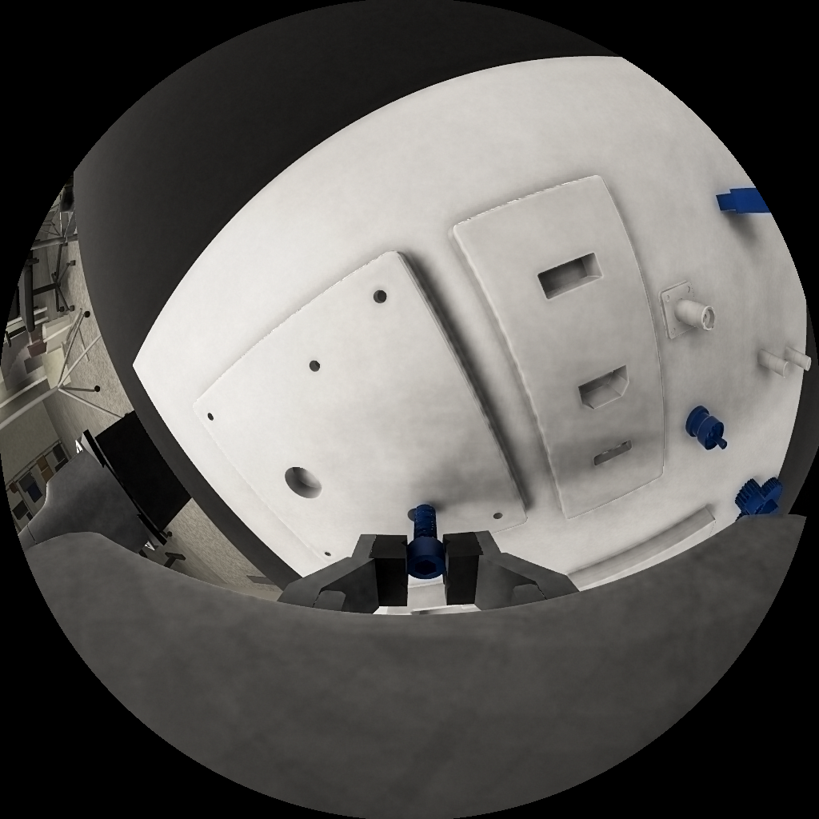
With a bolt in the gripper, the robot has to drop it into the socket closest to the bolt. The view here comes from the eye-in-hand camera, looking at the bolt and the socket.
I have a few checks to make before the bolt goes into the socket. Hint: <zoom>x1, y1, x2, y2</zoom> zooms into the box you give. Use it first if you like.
<zoom>370, 460, 490, 580</zoom>
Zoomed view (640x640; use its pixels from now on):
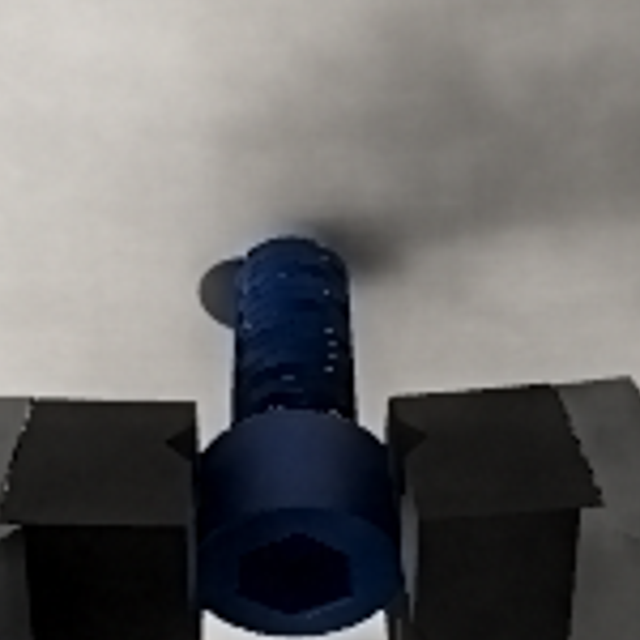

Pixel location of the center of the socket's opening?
(258, 298)

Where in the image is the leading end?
(291, 276)

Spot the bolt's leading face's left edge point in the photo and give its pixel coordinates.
(235, 272)

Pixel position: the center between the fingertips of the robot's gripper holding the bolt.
(292, 484)

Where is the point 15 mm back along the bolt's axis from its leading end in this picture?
(294, 420)

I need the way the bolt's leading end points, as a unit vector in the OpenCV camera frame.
[0.03, -0.32, 0.95]

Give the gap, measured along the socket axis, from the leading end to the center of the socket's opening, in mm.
2.6 mm

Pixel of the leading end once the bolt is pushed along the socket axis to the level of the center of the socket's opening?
(295, 250)

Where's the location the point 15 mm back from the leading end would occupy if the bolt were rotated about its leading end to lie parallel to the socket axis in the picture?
(269, 440)

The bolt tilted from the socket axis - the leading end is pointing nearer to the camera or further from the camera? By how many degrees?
Further, 8.6°

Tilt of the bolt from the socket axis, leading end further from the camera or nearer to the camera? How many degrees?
Further, 8.6°

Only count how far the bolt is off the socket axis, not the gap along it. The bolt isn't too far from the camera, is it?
No, it isn't.

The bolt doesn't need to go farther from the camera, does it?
Yes, it does.

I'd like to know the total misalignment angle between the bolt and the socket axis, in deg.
9.9°
